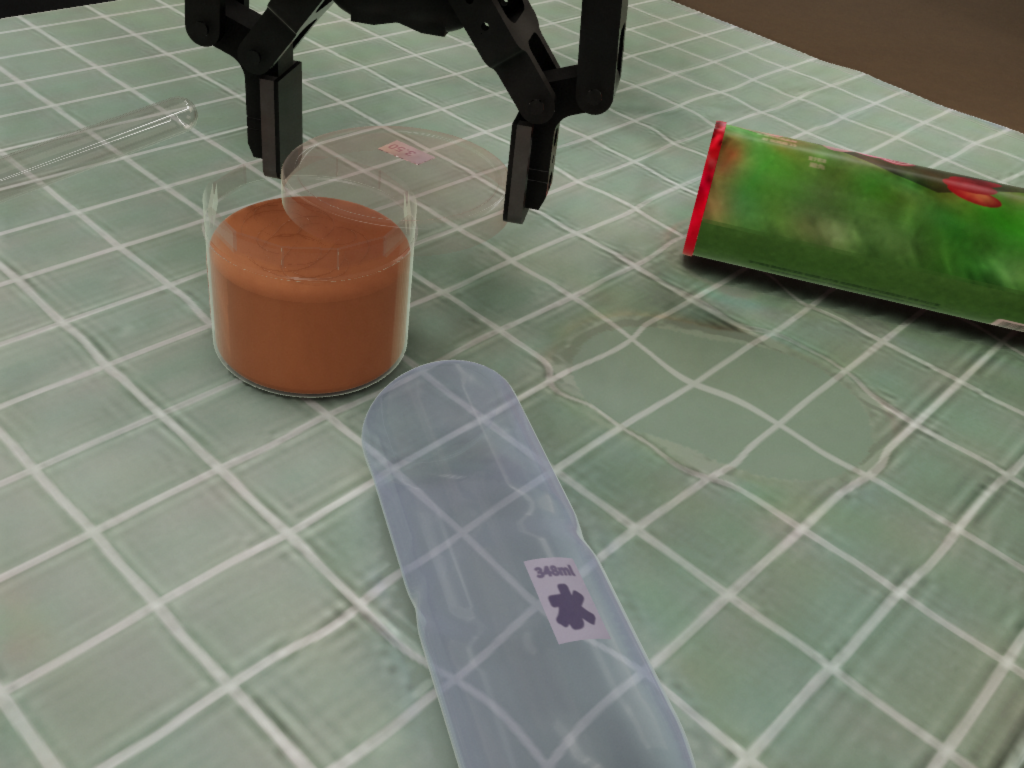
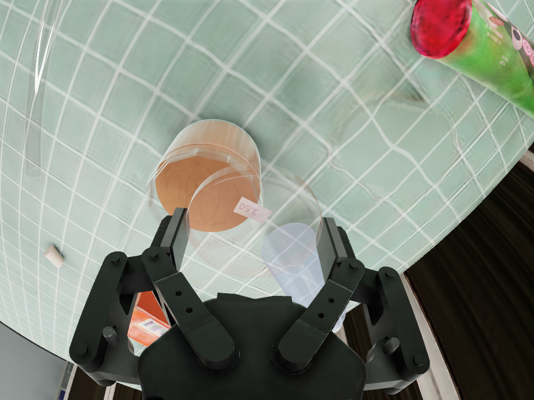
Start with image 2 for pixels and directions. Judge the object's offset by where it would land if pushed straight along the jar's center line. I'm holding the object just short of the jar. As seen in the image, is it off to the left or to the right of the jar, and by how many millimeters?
To the right, 34 mm

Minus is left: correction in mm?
-34 mm

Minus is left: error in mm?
34 mm
